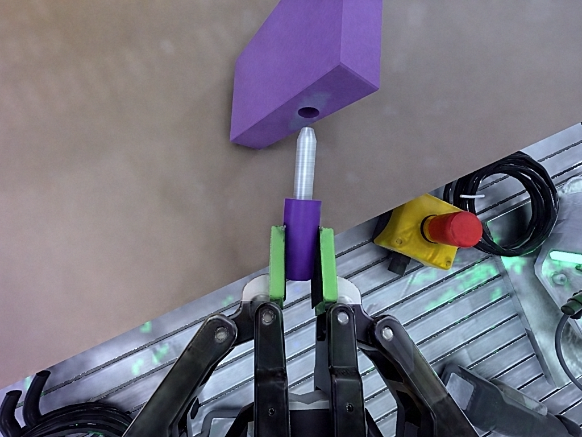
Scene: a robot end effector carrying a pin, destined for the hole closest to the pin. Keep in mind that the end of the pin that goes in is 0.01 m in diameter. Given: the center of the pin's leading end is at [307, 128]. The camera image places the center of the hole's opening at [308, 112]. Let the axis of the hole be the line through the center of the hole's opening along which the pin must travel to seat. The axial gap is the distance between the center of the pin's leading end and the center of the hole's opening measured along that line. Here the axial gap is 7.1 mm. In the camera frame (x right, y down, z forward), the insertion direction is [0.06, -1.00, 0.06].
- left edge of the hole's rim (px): [297, 112]
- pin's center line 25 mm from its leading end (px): [304, 177]
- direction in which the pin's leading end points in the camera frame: [0.07, -0.99, -0.11]
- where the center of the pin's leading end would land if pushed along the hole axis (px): [308, 115]
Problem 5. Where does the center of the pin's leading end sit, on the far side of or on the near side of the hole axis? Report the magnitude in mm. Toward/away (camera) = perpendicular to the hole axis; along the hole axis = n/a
2.5 mm to the far side
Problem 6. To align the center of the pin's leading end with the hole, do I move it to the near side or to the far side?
near side
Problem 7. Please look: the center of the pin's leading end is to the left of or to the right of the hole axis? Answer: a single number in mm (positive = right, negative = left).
0.0
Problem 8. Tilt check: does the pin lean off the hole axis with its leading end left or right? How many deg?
1 deg right
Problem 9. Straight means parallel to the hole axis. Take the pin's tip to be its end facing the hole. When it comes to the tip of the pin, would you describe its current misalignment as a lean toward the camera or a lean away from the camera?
Toward
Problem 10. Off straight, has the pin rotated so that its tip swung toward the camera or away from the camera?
Toward the camera
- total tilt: 10 deg
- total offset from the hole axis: 2.5 mm
